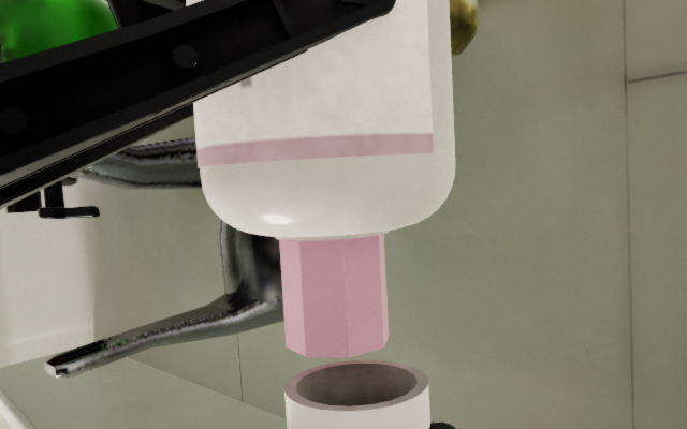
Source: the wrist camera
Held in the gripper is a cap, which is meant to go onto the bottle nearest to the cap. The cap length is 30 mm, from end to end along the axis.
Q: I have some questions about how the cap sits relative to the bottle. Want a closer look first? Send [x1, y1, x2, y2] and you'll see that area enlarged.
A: [230, 179, 480, 429]
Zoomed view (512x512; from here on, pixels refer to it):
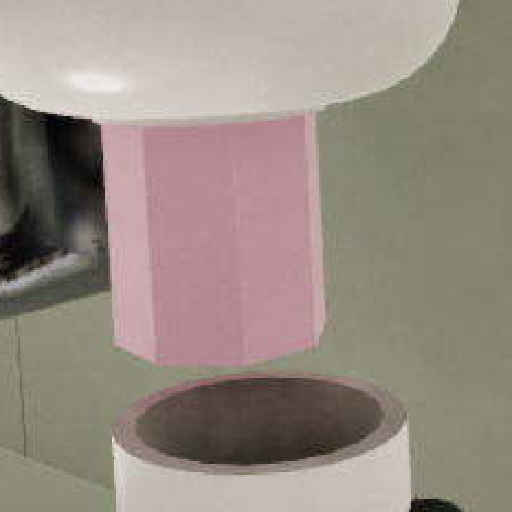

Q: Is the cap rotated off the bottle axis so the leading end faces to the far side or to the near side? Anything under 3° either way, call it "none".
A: none

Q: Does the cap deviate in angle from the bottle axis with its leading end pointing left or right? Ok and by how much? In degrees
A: 0°

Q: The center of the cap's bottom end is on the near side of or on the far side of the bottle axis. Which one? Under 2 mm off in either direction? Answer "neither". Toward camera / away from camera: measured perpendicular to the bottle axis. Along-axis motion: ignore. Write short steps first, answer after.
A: Leading end at [258, 416], bottle at [223, 333]
Gap along the axis ≈ 4.7 mm
Pushed straight on, it lands at [255, 359]
Its miss has a component of 28.0 px to the near side
Scale that way ≈ 3.66 px/mm
Offset = 28.0 / 3.66 = 7.7 mm
Answer: Near side
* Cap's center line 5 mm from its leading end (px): [262, 477]
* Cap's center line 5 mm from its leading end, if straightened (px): [262, 476]
